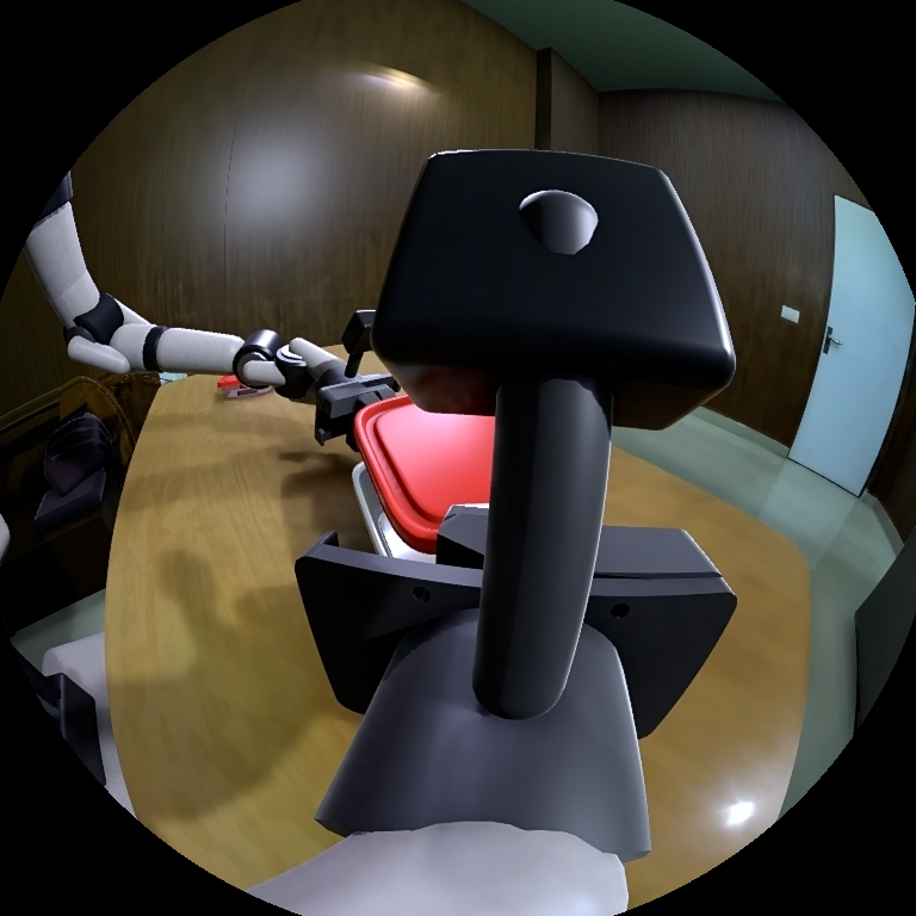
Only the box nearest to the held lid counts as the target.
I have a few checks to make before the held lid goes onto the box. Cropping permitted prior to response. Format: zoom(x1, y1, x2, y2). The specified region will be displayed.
zoom(260, 270, 710, 720)
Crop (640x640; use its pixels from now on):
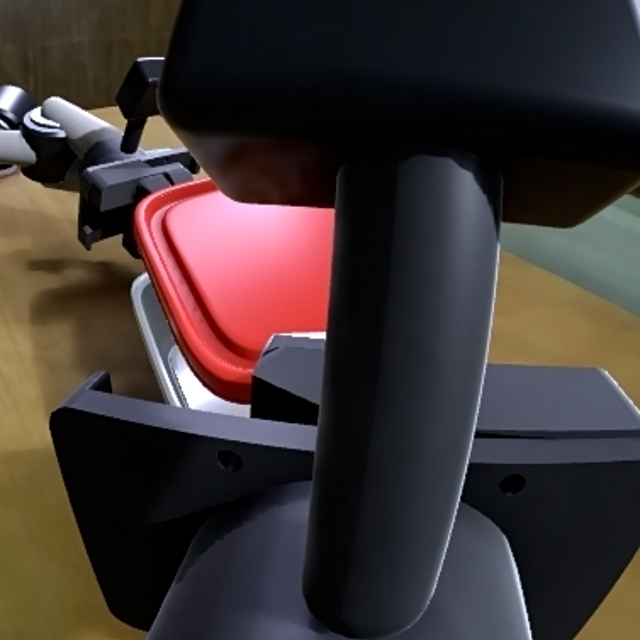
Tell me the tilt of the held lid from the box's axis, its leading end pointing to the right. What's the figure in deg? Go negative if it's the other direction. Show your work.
Leading end at (277, 253)
10 mm back along its center line: (277, 235)
If it were straight, that would be at (279, 234)
The difference has a component of 1.4 px to the left
At about 2.18 px/mm, that's 1.4 / 2.18 = 0.6 mm
Its upper end leans asin(0.6 / 10) = 3° that way, so its leading end points to the right
So: 3
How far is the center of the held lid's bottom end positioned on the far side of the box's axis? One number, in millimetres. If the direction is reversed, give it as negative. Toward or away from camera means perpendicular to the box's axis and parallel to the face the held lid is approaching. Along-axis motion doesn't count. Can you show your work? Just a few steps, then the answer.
Leading end at (277, 253), box at (259, 322)
Gap along the axis ≈ 40.2 mm
Pushed straight on, it lands at (273, 322)
Its miss has a component of 0.6 px further from the camera
Scale that way ≈ 1.14 px/mm
Offset = 0.6 / 1.14 = 0.5 mm
So: 0.5
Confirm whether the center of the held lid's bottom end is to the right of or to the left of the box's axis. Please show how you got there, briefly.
Leading end at (277, 253), box at (259, 322)
Gap along the axis ≈ 40.2 mm
Pushed straight on, it lands at (273, 322)
Its miss has a component of 13.7 px to the right
Scale that way ≈ 1.95 px/mm
Offset = 13.7 / 1.95 = 7.0 mm
So: Right
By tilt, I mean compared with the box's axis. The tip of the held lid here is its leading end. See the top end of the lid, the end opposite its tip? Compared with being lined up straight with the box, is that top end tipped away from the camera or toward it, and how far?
Toward the camera, 9 degrees.
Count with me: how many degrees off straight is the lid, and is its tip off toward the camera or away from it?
9 degrees, away from the camera.
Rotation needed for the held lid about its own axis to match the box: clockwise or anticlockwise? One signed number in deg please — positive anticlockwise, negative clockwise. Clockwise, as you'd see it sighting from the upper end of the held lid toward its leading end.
-1
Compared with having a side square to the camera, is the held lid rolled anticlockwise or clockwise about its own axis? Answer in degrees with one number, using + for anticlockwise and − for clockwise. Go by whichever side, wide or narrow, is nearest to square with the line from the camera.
25
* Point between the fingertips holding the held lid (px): (367, 347)
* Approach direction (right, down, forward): [-0.06, 0.87, 0.49]
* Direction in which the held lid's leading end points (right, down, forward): [0.01, 0.79, 0.61]
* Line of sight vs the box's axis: 54 deg
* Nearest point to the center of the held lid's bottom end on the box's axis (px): (262, 252)
